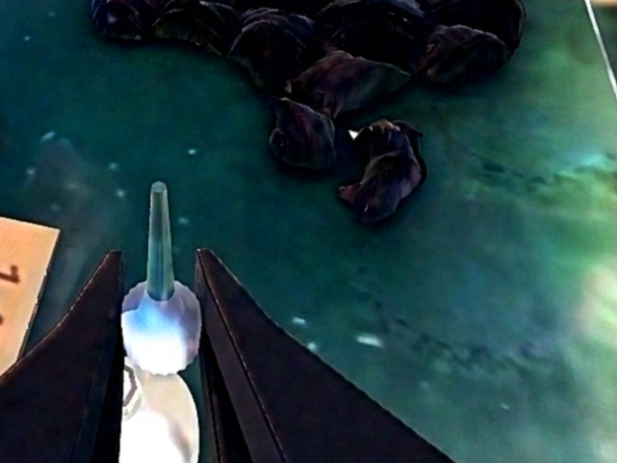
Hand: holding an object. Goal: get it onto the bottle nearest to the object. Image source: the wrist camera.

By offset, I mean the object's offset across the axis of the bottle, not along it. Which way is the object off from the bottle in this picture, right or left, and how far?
Right, 12 mm
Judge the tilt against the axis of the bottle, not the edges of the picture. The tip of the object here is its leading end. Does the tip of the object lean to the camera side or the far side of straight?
It leans to the camera side, by 5.5°.
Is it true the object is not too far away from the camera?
Yes
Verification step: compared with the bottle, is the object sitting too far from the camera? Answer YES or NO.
NO
